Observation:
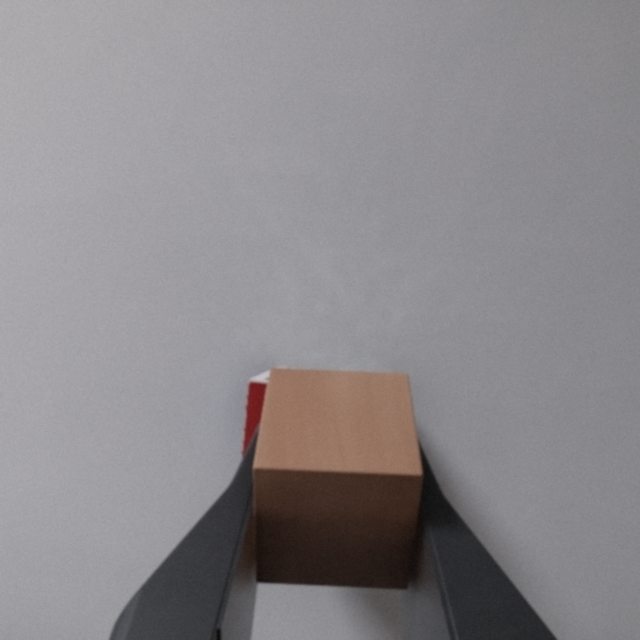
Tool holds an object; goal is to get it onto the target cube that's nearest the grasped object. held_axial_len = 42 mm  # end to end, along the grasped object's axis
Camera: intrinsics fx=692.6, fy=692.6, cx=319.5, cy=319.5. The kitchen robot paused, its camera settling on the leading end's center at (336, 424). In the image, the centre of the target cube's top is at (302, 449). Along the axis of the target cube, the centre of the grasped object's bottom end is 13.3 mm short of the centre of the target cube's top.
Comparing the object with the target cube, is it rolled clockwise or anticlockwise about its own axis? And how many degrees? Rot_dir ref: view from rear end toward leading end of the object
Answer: 1° anticlockwise
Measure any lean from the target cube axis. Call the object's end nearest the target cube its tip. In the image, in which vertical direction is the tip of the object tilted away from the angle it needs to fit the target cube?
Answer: Up
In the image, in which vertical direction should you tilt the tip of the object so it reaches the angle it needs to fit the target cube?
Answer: Down
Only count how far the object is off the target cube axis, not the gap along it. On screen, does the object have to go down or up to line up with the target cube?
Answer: Down
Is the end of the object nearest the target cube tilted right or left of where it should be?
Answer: left
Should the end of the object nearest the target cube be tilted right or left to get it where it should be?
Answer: right
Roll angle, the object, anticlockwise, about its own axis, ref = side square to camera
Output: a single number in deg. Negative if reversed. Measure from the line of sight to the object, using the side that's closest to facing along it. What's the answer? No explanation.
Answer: -2
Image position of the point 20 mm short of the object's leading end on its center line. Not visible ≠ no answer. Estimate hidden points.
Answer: (335, 470)
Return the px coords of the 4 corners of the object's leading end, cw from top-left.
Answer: (269, 365), (408, 371), (396, 477), (270, 472)
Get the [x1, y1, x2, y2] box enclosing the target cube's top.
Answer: [236, 378, 372, 522]
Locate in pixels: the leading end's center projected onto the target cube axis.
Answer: (292, 460)
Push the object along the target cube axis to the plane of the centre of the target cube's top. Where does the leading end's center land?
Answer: (343, 416)
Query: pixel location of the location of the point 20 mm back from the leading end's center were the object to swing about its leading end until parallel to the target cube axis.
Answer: (323, 438)
